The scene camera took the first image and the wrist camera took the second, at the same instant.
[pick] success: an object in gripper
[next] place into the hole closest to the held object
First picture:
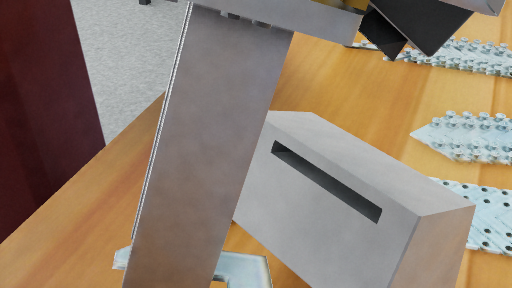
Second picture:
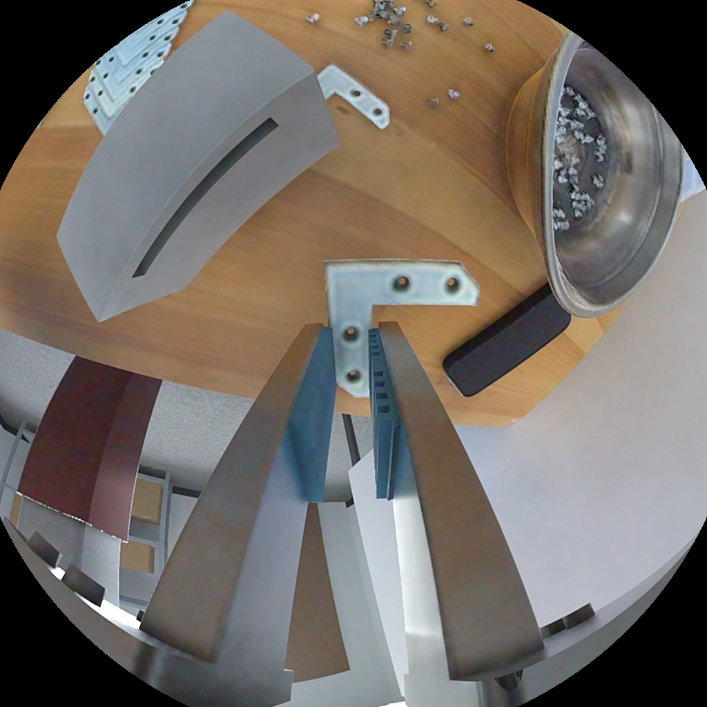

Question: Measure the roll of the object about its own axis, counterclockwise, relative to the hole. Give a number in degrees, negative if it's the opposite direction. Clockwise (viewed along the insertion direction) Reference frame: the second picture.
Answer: 1
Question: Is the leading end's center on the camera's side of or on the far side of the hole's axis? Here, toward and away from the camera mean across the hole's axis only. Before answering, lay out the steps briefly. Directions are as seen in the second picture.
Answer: The second picture: leading end at [323, 260], hole at [190, 202]
The first picture: leading end at [266, 258], hole at [321, 178]
Let g be the gap along the axis, d the offset away from the second picture's camera, and s the offset to the right in the second picture
s ≈ 17.4 mm
In the second picture it looks 33.2 mm out along the axis: 0.86 g + 0.5 d - 0.07 s = 33.2
In the first picture it looks 23.1 mm across the axis (down is positive): 0.66 d + 0.75 s = 23.1
Solving: g = 31.2 mm, d = 15.2 mm
Answer: Far side
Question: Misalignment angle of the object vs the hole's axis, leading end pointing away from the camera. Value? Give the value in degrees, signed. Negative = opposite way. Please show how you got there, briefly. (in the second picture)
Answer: Leading end at [323, 260]
30 mm back along its center line: [399, 329]
If it were straight, that would be at [386, 343]
The difference has a component of 1.0 px away from the camera
At about 1.17 px/mm, that's 1.0 / 1.17 = 0.9 mm
Its tail end leans asin(0.9 / 30) = 2° that way, so its leading end points towards the camera
Answer: -2
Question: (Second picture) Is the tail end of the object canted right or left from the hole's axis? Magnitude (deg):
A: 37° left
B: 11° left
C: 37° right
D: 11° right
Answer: D
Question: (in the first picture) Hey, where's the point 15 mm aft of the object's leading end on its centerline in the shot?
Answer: [235, 275]
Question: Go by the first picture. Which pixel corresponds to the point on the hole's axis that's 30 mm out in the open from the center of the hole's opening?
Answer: [261, 184]
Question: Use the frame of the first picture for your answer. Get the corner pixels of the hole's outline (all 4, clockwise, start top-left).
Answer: [274, 139], [383, 209], [376, 224], [270, 152]
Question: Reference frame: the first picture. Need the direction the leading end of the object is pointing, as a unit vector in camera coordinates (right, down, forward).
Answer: [0.61, -0.17, 0.77]
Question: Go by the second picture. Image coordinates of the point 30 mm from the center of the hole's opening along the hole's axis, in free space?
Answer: [262, 297]
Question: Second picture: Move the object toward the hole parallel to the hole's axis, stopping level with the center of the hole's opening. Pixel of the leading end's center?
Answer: [259, 179]
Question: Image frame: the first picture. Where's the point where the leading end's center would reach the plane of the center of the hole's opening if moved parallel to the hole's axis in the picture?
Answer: [328, 243]
